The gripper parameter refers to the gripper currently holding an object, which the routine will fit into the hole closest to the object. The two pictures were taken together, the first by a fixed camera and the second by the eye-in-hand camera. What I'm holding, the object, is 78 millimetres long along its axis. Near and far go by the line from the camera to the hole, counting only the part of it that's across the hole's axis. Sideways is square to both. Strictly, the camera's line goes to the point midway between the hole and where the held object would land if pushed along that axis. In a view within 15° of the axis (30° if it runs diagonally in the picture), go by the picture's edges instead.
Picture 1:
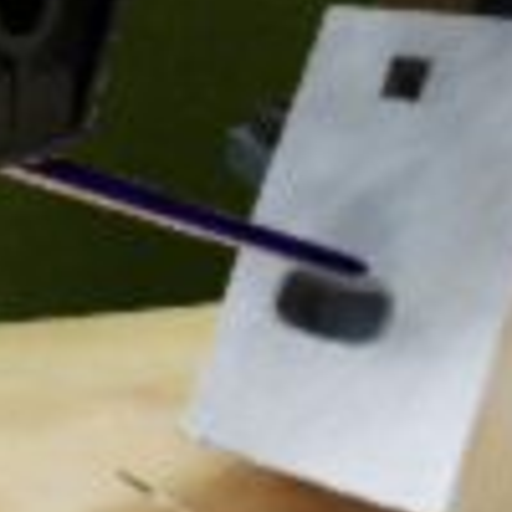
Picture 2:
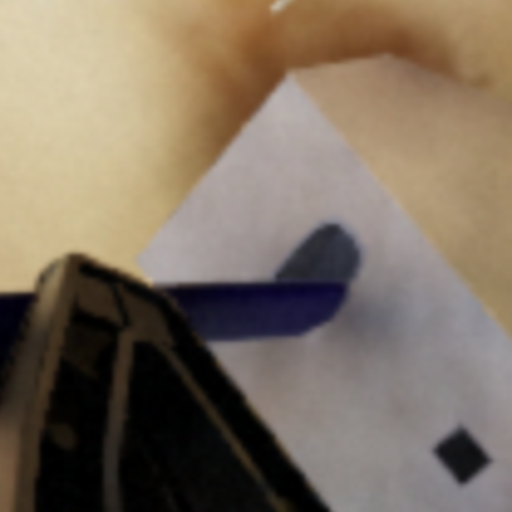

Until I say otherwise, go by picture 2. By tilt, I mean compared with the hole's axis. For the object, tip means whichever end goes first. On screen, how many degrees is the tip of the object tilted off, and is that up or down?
9.7°, down

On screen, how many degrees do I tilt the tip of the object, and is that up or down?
9.7°, up

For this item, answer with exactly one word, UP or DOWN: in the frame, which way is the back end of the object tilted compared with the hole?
UP

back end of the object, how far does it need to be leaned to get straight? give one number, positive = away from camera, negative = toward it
+5.8°

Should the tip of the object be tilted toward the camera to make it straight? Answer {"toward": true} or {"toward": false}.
{"toward": true}

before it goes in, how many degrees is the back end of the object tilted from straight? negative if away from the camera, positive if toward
+5.8°

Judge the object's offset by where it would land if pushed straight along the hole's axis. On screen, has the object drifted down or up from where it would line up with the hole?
Down

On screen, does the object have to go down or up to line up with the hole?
Up

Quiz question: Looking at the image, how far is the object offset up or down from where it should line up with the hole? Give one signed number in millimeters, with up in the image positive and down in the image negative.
-5 mm
